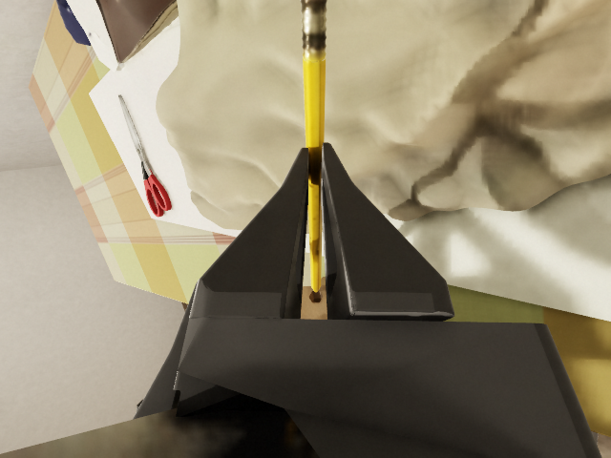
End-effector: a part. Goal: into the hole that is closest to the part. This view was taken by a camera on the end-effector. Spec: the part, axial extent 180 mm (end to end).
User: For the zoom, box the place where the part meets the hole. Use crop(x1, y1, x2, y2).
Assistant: crop(260, 230, 360, 330)
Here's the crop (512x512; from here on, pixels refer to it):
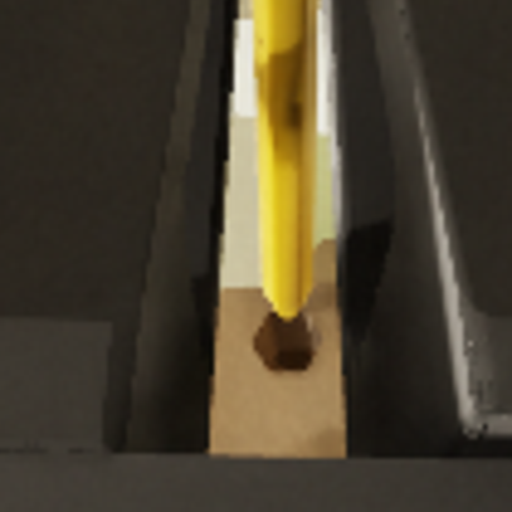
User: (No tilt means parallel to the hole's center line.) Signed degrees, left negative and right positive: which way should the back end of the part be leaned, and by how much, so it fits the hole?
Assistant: -6°
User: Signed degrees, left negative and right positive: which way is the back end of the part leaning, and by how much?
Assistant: +6°
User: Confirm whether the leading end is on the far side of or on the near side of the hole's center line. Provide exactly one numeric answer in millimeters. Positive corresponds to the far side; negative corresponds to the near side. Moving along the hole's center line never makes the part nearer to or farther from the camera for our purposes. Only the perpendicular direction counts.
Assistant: 4.5
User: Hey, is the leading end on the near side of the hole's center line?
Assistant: no
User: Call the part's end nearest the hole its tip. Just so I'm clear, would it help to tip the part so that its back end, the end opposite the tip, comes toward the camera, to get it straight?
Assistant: No
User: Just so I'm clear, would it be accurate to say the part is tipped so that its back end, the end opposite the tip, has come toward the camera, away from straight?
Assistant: Yes
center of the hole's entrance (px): (287, 340)
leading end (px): (287, 310)
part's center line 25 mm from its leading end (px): (287, 226)
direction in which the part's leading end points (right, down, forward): [0.04, 0.66, 0.75]
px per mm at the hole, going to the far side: 5.9
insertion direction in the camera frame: [0.14, 0.66, 0.74]
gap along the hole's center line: 0.9 mm
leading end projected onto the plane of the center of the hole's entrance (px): (288, 313)
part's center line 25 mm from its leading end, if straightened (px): (268, 226)
